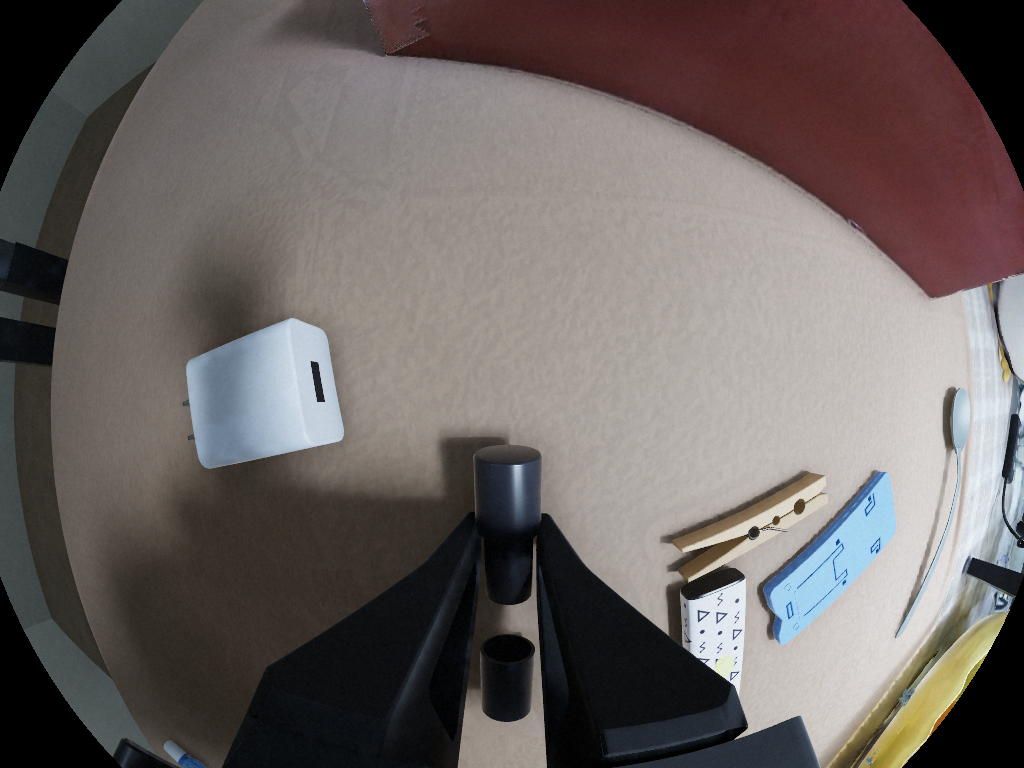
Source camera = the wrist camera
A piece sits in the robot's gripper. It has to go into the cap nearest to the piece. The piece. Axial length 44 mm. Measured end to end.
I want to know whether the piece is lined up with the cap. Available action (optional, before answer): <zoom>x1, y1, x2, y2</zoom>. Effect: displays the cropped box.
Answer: <zoom>360, 370, 700, 710</zoom>
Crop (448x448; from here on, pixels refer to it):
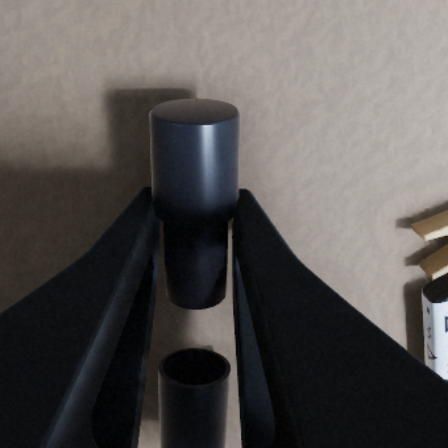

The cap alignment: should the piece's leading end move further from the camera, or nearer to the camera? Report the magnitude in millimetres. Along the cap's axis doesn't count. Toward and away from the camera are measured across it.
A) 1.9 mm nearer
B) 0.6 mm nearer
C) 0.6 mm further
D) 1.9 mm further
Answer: D

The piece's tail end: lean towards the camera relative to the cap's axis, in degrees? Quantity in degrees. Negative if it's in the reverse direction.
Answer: 8.8

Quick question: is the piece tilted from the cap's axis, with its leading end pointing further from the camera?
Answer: yes

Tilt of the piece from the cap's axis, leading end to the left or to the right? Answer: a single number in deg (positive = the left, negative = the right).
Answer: -1.3

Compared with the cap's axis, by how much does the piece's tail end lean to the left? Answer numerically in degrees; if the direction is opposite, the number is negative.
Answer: 1.3
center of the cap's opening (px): (194, 366)
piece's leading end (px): (196, 291)
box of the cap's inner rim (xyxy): [162, 349, 226, 385]
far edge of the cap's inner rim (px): (194, 349)
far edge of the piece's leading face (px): (196, 274)
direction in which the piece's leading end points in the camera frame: [0.00, 0.99, 0.10]
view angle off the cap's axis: 52.8°
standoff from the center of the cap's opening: 23.5 mm
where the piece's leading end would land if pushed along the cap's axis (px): (194, 370)
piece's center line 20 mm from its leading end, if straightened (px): (197, 210)
